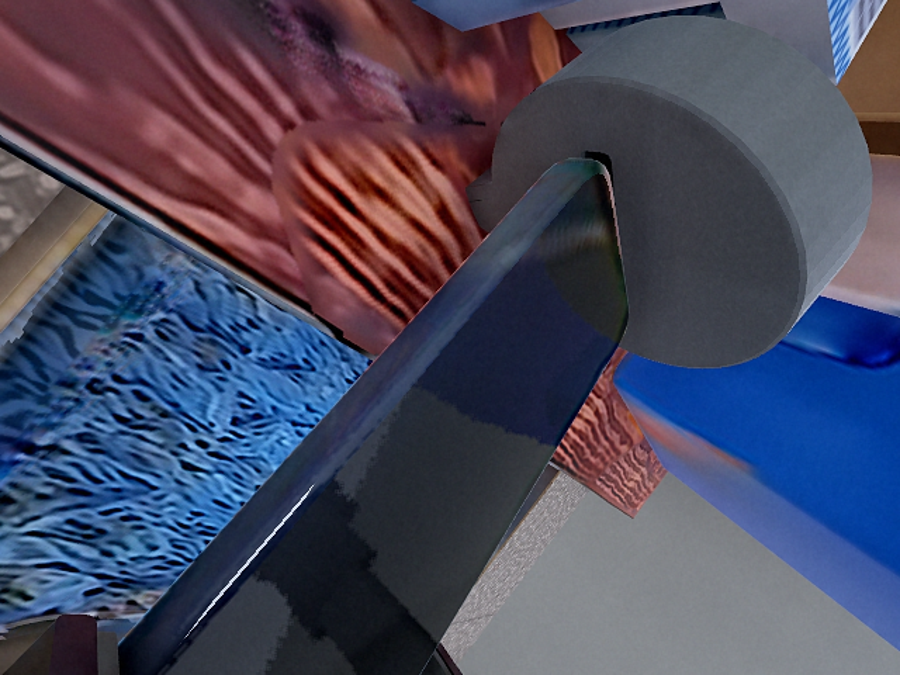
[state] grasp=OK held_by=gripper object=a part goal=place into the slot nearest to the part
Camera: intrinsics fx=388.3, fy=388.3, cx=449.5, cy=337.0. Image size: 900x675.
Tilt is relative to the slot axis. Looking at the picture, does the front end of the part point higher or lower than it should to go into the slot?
higher

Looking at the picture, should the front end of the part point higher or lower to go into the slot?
lower

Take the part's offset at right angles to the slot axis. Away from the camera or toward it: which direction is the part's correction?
Away from the camera.
